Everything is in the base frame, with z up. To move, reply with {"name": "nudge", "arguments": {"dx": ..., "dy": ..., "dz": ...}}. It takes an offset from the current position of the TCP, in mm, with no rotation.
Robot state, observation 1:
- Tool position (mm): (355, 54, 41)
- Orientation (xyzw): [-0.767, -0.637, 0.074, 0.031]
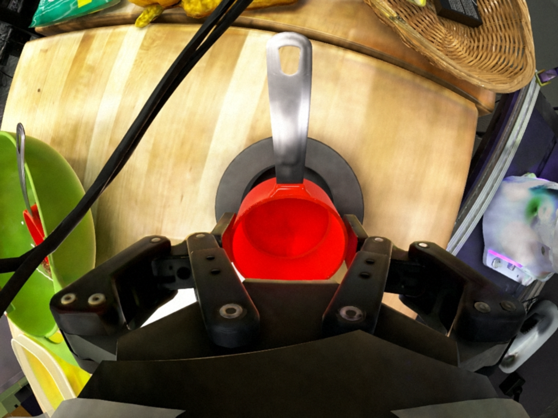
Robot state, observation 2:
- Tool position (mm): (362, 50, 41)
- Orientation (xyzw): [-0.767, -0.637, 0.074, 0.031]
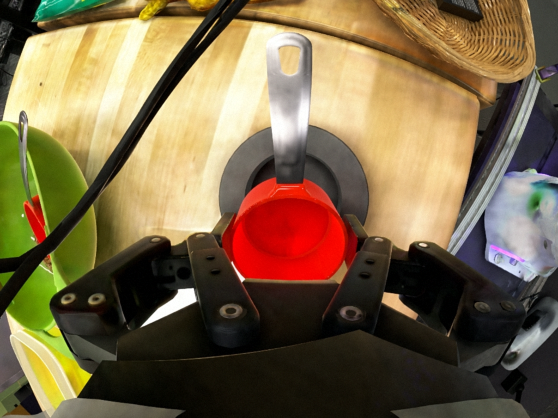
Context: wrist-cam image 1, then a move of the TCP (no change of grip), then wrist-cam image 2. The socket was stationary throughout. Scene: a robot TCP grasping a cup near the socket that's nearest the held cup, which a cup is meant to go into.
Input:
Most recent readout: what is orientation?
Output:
[-0.767, -0.637, 0.074, 0.031]
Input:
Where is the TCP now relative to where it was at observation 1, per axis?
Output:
(7, -4, 0)
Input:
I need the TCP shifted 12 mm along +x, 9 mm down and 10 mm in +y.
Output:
{"name": "nudge", "arguments": {"dx": 12, "dy": 10, "dz": -9}}
